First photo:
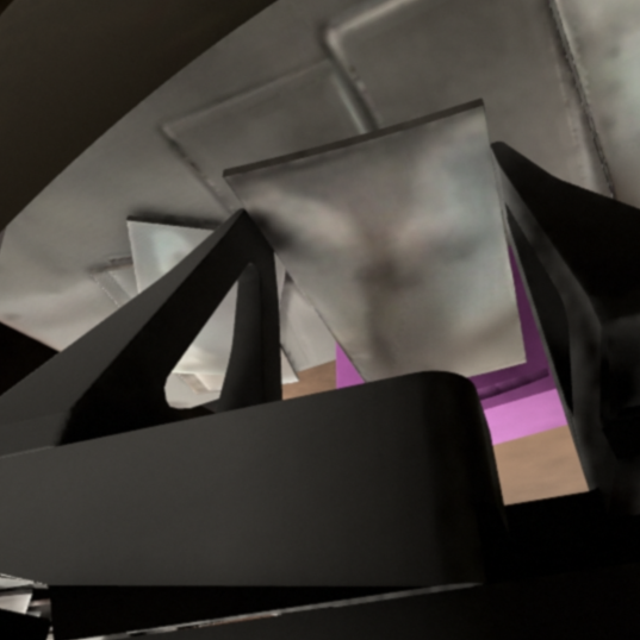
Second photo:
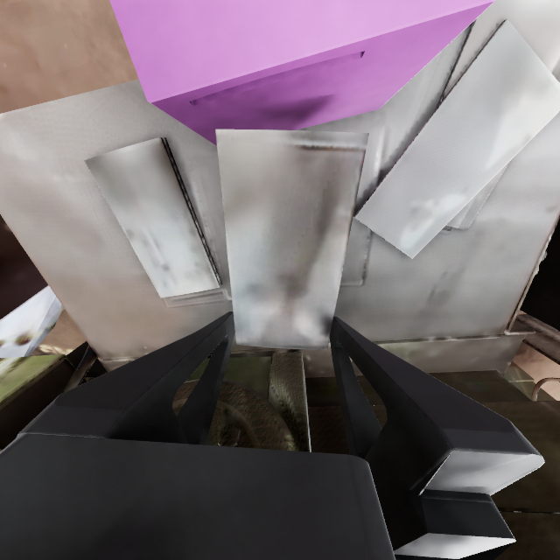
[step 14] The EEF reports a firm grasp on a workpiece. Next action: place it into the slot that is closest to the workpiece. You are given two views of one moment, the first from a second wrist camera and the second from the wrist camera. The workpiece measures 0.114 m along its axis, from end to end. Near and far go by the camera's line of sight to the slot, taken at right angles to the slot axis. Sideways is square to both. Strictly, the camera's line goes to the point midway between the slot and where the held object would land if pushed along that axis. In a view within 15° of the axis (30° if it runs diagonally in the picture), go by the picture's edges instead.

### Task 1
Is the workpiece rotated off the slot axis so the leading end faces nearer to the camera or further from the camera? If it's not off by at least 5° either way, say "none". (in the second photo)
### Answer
none
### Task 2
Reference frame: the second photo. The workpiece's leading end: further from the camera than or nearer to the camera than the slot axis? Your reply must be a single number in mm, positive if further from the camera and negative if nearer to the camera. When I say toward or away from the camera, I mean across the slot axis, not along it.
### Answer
4.0
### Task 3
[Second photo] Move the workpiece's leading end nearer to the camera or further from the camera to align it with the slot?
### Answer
nearer
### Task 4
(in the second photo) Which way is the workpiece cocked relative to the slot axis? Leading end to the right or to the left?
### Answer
right
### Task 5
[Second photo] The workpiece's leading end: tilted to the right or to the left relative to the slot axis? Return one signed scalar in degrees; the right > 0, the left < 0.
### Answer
12.6
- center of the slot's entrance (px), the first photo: (473, 396)
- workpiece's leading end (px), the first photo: (447, 376)
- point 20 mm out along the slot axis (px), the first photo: (454, 376)
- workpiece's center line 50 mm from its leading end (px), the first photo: (416, 303)
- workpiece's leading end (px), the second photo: (291, 131)
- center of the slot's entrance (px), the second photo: (272, 79)
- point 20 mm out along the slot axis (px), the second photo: (282, 147)
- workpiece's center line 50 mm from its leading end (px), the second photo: (285, 253)
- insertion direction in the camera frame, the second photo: [-0.19, -0.89, -0.41]
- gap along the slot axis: 14.8 mm
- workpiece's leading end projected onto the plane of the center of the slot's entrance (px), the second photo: (284, 81)
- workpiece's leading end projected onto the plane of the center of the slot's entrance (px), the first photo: (462, 391)
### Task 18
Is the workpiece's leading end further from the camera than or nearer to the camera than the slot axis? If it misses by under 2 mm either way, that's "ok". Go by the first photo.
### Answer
further
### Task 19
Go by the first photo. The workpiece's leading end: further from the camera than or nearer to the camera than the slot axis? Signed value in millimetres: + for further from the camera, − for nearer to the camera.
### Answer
5.6
